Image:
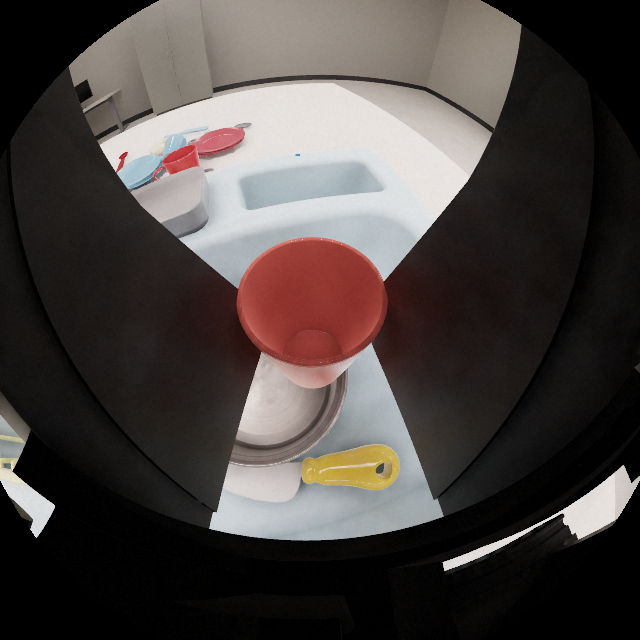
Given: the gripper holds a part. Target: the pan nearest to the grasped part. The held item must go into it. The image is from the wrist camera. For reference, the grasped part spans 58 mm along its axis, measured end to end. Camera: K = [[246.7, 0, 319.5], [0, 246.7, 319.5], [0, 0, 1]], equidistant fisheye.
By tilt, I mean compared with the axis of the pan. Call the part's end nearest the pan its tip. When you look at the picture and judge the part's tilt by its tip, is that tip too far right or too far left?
The tip is too far right.
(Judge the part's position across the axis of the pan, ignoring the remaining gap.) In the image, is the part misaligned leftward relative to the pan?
No
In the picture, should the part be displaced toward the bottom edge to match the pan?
Yes
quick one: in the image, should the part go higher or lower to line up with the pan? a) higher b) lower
b
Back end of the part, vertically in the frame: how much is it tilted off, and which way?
3°, up
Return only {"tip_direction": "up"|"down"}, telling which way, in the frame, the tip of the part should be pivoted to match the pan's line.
{"tip_direction": "up"}
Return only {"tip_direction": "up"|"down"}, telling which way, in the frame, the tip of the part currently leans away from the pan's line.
{"tip_direction": "down"}
